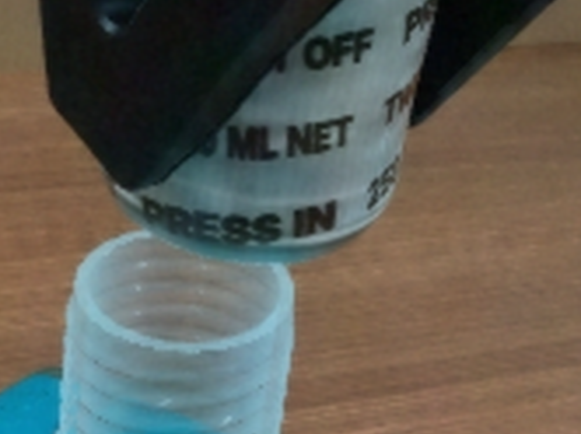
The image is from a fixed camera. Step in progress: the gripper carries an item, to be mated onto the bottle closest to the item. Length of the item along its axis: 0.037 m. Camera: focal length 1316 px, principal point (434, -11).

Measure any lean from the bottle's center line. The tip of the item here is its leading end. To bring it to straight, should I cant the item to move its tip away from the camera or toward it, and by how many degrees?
Tip toward the camera, 3°
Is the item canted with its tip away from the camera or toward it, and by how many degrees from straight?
Tip away from the camera, 3°
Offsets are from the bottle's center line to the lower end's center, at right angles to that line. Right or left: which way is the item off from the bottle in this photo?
It's off to the right.
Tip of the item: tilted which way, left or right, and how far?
4° to the left
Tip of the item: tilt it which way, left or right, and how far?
4° to the right
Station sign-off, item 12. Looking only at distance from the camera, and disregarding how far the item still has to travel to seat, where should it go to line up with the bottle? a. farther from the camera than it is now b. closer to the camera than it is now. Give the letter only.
b
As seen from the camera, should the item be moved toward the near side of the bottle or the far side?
near
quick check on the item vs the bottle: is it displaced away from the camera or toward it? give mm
away from the camera, 4.6 mm
